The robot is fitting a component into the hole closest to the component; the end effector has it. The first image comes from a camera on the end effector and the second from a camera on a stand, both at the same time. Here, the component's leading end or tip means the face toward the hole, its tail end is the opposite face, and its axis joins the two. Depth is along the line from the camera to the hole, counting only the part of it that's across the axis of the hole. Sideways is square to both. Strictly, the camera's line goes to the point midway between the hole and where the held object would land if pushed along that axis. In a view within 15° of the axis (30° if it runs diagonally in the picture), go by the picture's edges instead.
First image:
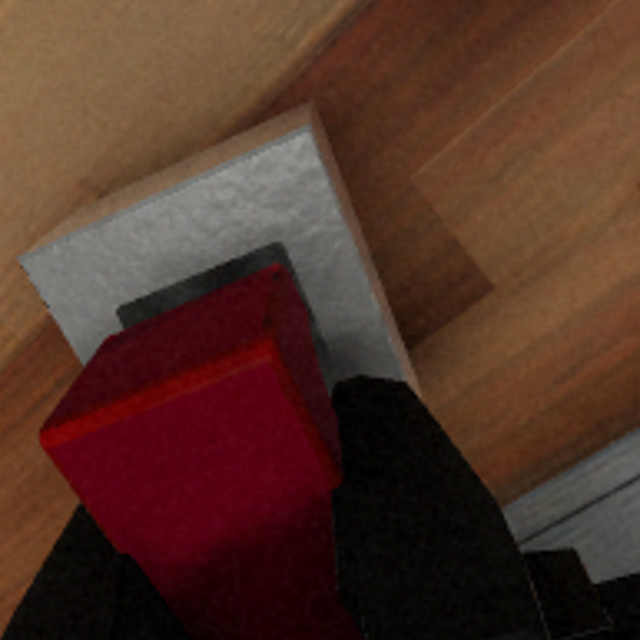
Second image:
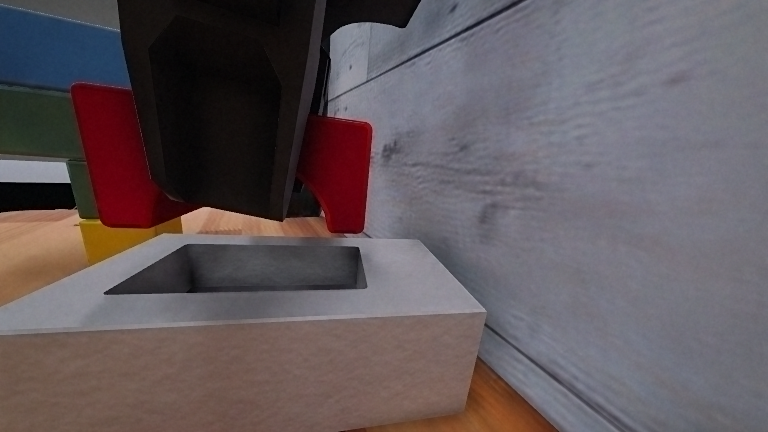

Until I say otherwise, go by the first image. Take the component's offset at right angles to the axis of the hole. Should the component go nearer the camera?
No

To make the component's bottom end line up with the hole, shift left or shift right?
left

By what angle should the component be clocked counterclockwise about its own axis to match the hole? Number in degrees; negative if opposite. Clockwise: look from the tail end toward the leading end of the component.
-1

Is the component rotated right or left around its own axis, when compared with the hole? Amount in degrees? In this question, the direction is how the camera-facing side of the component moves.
1° left

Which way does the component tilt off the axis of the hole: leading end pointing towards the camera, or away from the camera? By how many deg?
0°

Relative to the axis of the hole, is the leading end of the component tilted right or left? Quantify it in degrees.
1° left
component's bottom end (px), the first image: (275, 454)
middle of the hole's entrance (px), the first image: (268, 423)
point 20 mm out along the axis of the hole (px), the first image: (259, 487)
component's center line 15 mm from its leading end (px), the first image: (270, 511)
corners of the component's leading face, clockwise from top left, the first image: (104, 335), (283, 256), (421, 556), (268, 601)
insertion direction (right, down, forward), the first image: [0.07, -0.50, 0.86]
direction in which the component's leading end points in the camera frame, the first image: [0.06, -0.50, 0.86]
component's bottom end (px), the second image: (264, 217)
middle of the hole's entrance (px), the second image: (267, 263)
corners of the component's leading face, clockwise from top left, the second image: (98, 229), (182, 203), (354, 211), (364, 235)
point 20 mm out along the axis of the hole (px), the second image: (265, 201)
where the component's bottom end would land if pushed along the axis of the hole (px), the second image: (265, 259)
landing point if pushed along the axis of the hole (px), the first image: (280, 412)
